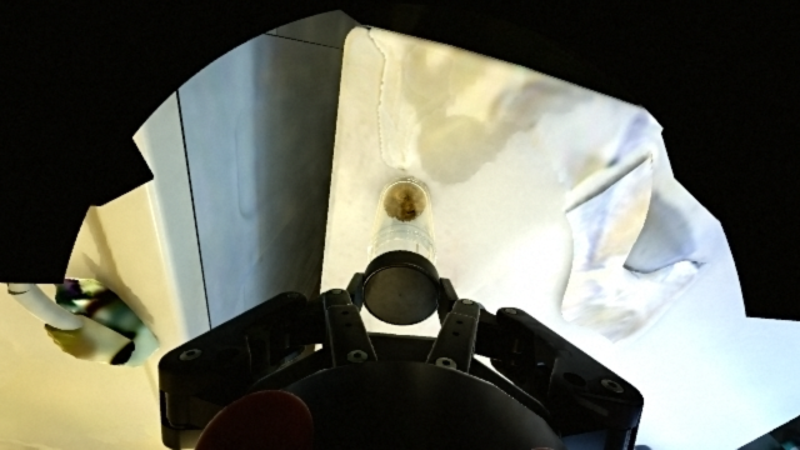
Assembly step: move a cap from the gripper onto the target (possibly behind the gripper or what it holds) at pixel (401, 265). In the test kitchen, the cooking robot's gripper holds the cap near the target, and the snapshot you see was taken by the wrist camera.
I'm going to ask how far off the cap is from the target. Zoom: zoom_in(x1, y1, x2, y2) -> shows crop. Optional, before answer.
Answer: zoom_in(340, 210, 470, 340)
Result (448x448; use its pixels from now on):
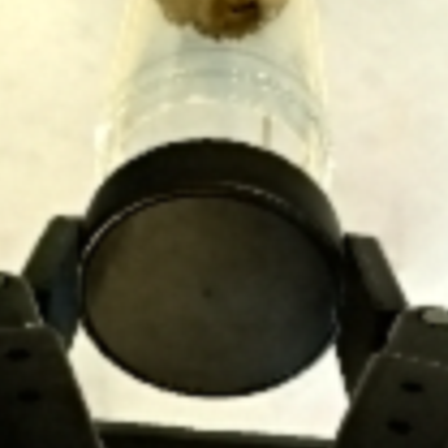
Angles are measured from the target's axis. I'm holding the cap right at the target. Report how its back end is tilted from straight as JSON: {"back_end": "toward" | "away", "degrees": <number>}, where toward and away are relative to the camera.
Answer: {"back_end": "toward", "degrees": 3}
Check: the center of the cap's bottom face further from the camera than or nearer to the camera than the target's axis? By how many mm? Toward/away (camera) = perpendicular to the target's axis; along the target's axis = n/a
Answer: Further, 11.4 mm
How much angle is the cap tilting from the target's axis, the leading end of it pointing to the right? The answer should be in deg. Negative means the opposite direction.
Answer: 0
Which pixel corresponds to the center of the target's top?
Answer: [211, 192]
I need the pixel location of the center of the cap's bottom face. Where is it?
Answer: [211, 248]
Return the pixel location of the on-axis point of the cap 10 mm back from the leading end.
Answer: [209, 283]
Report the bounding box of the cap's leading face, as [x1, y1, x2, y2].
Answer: [81, 138, 342, 347]
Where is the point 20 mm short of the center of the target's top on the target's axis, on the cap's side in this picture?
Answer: [205, 265]
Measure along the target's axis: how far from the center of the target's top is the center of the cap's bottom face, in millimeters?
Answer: 2.6 mm
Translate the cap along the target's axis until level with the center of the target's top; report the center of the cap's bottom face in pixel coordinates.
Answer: [212, 239]
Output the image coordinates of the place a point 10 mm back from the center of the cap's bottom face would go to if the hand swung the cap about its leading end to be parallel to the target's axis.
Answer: [209, 285]
